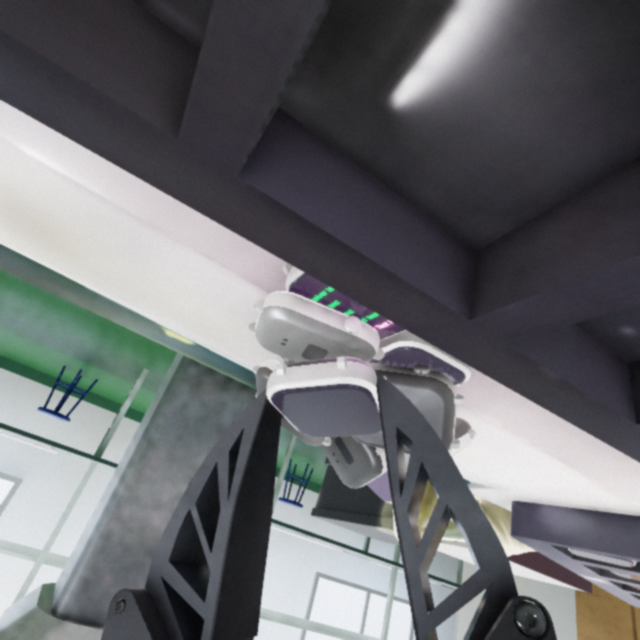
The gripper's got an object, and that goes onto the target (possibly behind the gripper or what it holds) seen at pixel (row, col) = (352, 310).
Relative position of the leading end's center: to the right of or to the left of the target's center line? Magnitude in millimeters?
11.2 mm right

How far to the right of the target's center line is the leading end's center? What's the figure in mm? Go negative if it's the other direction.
11.2

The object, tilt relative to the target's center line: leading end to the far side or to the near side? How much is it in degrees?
7° to the far side

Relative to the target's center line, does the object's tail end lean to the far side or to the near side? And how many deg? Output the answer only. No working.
7° to the near side

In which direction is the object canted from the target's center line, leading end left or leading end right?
Left

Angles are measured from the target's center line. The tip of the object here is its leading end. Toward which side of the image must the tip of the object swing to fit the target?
Right

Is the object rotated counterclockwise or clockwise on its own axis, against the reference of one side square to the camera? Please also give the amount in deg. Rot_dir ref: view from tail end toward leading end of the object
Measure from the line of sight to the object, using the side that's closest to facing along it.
17° counterclockwise
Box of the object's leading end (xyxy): [267, 350, 386, 410]
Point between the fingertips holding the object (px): [330, 393]
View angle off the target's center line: 65°
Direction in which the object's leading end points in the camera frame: [0.05, -0.81, 0.59]
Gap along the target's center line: 9.3 mm
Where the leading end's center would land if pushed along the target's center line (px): [338, 362]
